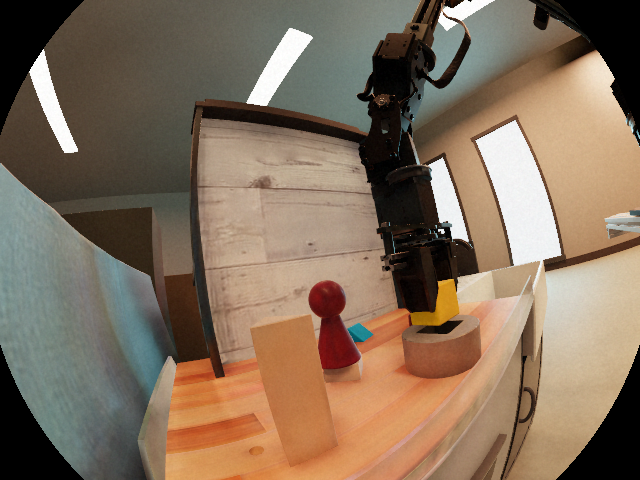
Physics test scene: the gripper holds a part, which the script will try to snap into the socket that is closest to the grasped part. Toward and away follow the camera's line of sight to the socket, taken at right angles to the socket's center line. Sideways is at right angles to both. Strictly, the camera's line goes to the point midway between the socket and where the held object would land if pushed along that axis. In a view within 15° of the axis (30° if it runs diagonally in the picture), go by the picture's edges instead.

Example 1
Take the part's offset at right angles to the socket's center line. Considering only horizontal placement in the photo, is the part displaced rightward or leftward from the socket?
It's displaced leftward.

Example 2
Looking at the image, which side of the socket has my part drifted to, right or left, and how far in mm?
Left, 2.5 mm
